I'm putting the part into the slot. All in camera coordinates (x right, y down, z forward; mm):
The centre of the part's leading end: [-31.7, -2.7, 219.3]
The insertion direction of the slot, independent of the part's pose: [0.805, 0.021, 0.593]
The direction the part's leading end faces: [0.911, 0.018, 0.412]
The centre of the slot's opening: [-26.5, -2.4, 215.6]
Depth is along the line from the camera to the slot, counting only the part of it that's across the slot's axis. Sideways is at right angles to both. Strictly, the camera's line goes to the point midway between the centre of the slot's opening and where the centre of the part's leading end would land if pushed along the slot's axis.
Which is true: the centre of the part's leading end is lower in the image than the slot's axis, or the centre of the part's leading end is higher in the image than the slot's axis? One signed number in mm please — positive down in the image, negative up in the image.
0
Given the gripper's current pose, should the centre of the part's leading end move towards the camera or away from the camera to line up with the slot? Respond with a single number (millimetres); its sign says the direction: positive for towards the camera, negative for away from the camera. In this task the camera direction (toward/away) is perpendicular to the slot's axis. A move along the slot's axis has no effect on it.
+6
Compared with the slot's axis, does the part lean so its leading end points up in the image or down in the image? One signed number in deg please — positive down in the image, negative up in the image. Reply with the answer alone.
0
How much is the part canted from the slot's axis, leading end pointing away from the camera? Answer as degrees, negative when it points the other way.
-12
